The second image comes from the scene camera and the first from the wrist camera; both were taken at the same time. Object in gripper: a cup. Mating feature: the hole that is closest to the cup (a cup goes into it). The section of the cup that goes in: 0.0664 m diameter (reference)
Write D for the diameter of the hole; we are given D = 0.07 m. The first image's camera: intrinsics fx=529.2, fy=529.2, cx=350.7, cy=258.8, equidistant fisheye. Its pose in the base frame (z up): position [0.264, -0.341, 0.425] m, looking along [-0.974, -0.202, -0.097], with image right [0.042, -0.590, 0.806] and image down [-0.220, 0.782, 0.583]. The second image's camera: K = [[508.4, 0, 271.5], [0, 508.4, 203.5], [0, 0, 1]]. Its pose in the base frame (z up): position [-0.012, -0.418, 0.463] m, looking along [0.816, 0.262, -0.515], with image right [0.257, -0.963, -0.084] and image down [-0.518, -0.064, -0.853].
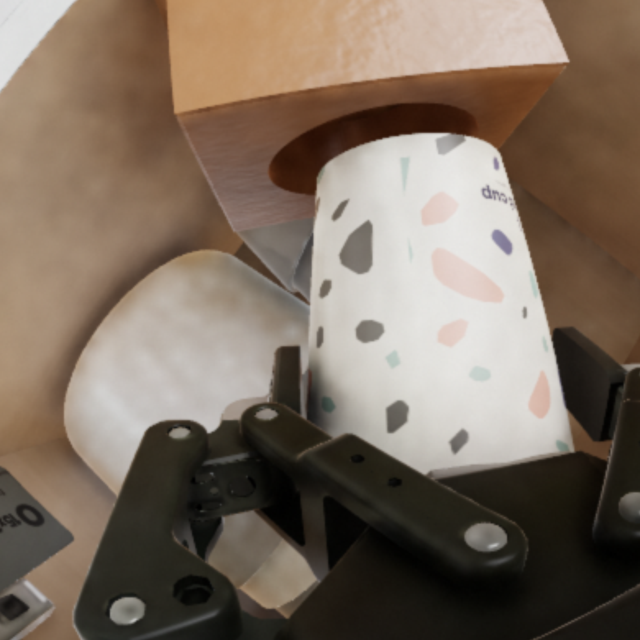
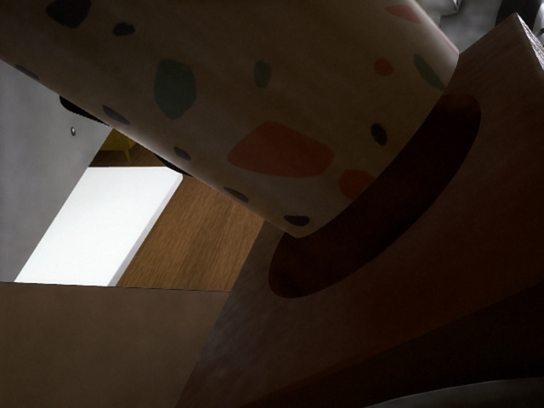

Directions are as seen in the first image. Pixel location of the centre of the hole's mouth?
(374, 155)
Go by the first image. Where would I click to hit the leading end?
(409, 174)
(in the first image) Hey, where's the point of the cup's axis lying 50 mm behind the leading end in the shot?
(426, 329)
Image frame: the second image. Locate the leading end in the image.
(368, 143)
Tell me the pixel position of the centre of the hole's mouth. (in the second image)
(362, 190)
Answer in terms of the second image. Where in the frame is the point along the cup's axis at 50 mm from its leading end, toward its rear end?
(208, 13)
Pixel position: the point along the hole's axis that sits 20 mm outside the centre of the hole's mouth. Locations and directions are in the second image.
(309, 137)
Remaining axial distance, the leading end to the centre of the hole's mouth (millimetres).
8.9 mm
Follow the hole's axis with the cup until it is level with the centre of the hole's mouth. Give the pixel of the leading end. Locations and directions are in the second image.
(391, 167)
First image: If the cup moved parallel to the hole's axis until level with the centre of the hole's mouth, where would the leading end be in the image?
(403, 149)
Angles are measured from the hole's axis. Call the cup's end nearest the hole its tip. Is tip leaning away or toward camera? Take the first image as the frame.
away
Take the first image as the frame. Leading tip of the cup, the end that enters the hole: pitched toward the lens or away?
Away
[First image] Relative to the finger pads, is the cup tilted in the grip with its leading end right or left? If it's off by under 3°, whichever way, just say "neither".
neither
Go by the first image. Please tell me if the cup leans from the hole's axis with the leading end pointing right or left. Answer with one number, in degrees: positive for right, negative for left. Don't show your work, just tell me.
7.1
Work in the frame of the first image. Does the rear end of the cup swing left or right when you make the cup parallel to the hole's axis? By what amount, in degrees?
Right, 7.1°
